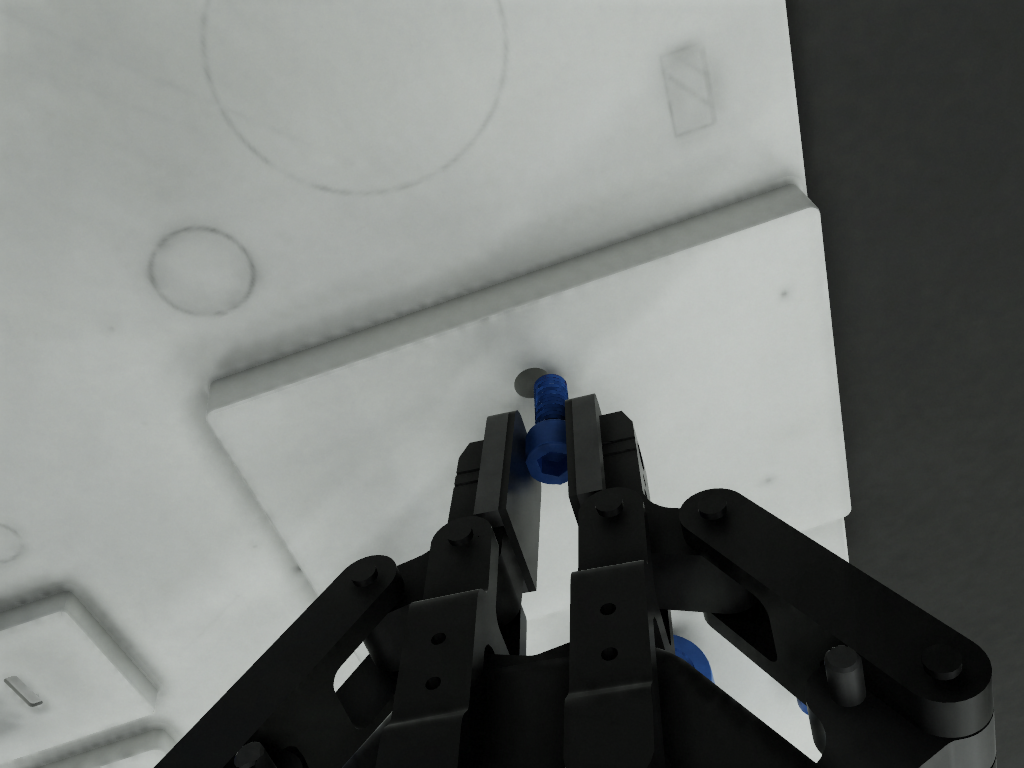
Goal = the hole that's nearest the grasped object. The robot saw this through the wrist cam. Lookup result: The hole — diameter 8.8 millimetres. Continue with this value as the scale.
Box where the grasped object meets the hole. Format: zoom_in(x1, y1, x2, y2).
zoom_in(490, 340, 620, 470)
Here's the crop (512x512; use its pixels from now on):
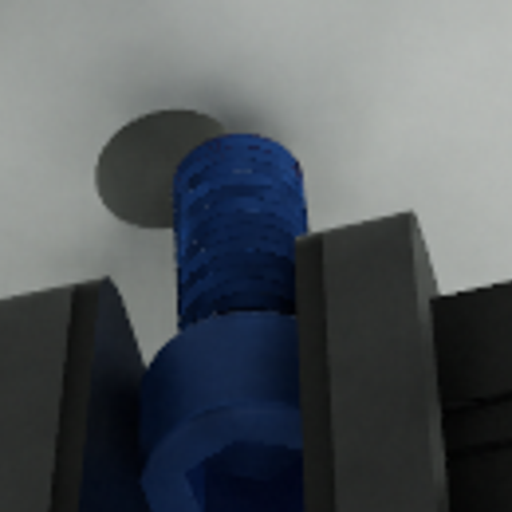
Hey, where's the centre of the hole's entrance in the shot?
(167, 170)
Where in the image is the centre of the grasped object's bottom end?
(237, 180)
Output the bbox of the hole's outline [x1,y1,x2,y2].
[97, 112, 237, 228]
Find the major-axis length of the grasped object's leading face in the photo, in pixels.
132 px
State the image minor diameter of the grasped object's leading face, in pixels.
104 px
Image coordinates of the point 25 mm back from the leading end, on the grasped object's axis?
(253, 449)
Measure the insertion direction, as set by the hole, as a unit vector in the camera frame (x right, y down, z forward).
[-0.16, -0.58, 0.80]
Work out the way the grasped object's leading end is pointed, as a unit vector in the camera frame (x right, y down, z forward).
[-0.01, -0.61, 0.80]
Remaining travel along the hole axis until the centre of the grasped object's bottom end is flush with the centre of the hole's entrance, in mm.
2.1 mm
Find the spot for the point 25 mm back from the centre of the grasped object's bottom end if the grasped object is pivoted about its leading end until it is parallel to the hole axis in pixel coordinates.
(323, 436)
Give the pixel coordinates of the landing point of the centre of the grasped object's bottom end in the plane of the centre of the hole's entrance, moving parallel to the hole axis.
(230, 161)
